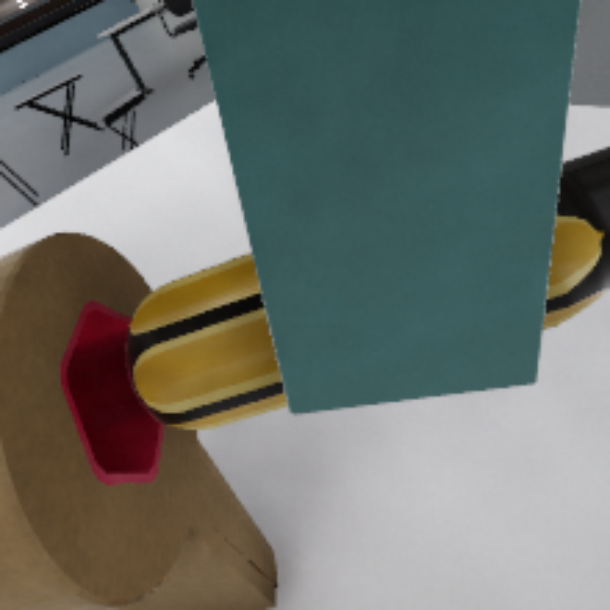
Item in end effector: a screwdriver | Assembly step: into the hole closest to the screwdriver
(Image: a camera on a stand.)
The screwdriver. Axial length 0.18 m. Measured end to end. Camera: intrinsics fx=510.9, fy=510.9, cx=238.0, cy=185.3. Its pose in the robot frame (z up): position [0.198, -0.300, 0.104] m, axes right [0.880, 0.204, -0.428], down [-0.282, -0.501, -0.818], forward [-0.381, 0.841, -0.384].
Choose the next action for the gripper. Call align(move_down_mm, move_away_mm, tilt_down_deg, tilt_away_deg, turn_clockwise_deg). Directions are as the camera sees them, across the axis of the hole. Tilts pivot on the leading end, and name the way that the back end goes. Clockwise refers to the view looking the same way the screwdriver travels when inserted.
align(1.6, 1.3, -1, -1, 0)
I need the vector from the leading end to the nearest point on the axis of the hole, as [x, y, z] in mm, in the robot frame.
[0.0, 0.0, -2.1]
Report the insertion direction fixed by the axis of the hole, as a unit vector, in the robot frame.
[-0.98, -0.20, 0.00]
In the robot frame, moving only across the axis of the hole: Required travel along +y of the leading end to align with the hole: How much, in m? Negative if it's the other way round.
0.0000
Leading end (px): (140, 370)
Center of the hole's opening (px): (120, 389)
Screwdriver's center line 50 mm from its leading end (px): (492, 253)
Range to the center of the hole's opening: 8.2 cm
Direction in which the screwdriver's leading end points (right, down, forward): [-0.91, 0.36, 0.20]
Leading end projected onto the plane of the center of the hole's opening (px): (113, 379)
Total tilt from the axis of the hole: 1°
